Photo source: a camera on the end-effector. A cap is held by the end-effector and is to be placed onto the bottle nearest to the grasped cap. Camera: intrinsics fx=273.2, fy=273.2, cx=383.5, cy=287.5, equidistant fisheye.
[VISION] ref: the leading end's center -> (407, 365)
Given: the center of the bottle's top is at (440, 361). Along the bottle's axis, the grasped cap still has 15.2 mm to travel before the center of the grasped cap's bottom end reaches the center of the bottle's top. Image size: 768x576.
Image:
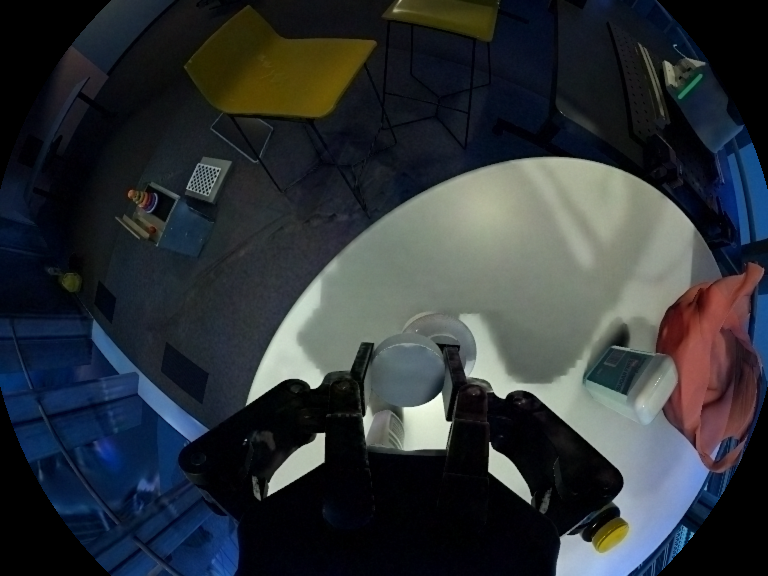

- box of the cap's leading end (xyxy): [371, 332, 444, 394]
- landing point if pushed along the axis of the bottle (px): (407, 360)
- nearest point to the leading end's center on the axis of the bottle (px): (443, 366)
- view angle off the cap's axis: 32°
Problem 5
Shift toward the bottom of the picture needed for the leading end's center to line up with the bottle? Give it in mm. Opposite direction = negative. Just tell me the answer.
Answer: 0.7
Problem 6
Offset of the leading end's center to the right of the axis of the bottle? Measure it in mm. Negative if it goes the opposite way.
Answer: -19.6
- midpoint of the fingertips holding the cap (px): (407, 359)
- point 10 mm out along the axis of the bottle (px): (442, 364)
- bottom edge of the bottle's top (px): (439, 386)
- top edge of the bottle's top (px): (441, 335)
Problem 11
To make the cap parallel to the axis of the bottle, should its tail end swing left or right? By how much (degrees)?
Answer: 0°
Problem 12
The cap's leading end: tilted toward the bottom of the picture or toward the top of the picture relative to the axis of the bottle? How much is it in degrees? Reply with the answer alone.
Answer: 19° up
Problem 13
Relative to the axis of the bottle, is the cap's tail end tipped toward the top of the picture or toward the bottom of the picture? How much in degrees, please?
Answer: 19° down
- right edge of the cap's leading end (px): (444, 365)
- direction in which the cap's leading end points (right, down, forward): [0.09, -0.26, 0.96]
